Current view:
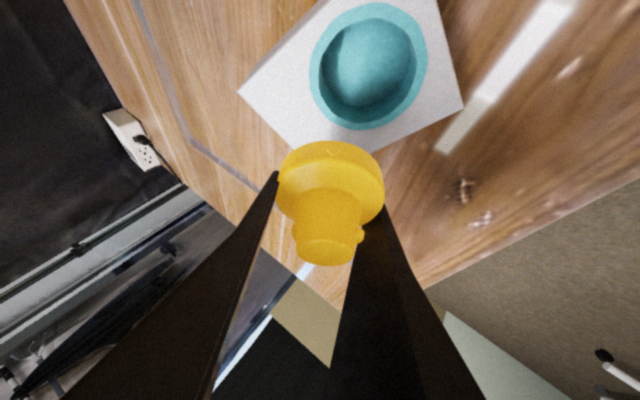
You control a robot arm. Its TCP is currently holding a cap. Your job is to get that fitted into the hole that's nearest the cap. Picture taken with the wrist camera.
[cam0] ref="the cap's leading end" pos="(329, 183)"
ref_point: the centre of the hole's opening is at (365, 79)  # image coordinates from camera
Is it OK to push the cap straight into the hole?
Not yet. Shift the cap 15 mm right and 21 mm towards the camera. Then push it straight in.

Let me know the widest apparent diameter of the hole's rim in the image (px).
109

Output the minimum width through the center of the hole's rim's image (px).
93

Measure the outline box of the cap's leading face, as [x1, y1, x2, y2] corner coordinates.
[278, 140, 381, 213]

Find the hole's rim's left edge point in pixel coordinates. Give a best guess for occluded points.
(318, 83)

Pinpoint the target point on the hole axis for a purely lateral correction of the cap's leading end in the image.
(373, 136)

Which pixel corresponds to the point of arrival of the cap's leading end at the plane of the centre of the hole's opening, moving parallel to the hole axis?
(333, 123)

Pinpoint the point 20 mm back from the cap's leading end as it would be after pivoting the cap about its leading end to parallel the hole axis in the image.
(326, 226)
